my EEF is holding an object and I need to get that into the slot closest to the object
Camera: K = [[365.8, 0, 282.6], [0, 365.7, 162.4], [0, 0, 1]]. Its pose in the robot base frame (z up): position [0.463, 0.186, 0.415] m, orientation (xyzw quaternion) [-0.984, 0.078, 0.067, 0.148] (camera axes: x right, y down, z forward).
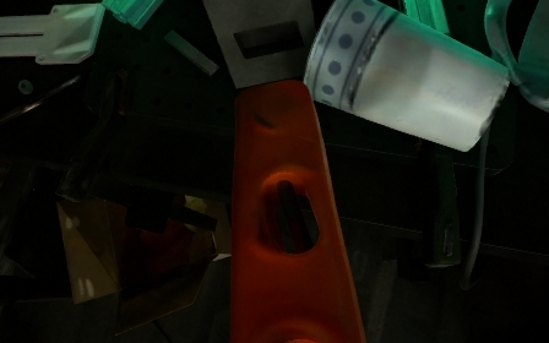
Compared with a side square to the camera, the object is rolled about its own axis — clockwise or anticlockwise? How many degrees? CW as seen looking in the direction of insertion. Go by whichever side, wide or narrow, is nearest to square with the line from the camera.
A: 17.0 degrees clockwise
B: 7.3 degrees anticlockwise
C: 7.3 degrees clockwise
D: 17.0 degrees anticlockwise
B
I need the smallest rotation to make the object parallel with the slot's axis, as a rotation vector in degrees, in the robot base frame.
[0, 0, 0]
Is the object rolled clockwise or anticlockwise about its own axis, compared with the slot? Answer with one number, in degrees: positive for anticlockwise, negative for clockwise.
-0.4
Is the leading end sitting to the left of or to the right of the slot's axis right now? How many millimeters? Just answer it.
Right, 0.7 mm
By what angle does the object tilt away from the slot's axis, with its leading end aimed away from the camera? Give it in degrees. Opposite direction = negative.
+0.2
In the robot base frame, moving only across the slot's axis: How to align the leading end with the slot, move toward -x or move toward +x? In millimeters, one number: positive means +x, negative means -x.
-0.7
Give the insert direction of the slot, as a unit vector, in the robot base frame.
[0.00, 0.93, -0.36]
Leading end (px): (275, 94)
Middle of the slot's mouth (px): (269, 40)
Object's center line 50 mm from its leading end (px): (282, 170)
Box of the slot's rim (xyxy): [233, 20, 304, 58]
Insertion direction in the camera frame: [-0.07, -0.78, 0.62]
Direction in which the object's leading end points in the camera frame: [-0.08, -0.78, 0.62]
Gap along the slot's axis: 48.7 mm
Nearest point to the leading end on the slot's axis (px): (273, 94)
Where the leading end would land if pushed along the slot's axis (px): (270, 40)
